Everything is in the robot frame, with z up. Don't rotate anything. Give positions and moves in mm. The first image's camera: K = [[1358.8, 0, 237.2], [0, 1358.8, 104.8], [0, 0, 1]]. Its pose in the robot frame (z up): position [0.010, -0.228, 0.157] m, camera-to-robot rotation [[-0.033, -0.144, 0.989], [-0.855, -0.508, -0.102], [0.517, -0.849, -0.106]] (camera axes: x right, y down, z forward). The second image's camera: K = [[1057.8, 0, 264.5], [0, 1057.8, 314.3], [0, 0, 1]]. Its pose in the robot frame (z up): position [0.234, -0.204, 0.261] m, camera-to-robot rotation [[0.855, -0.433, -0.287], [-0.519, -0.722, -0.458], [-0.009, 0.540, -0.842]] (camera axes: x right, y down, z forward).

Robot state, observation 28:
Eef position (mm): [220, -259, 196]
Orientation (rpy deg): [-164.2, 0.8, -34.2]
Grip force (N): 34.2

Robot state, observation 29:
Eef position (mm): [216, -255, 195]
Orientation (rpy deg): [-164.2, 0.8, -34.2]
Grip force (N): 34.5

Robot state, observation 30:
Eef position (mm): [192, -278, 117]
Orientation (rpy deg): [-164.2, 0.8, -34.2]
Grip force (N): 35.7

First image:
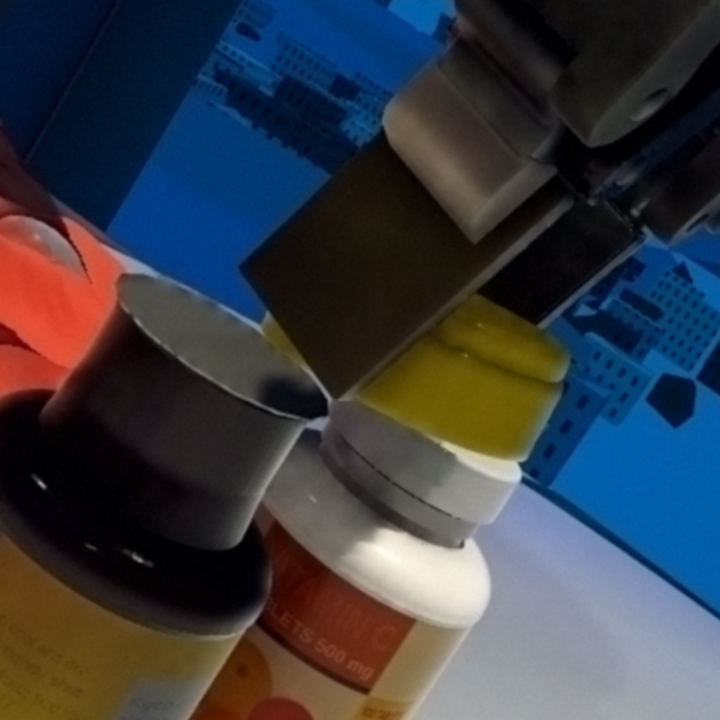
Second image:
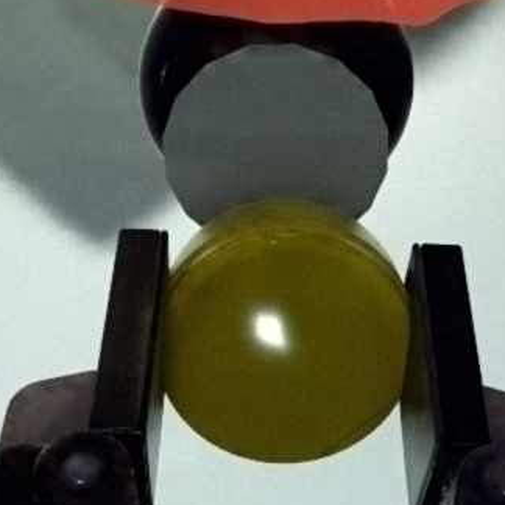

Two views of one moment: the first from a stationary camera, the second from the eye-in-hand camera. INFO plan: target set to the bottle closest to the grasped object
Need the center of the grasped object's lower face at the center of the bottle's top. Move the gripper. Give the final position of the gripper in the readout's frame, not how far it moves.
[203, -257, 108]
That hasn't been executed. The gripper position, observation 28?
[220, -259, 196]
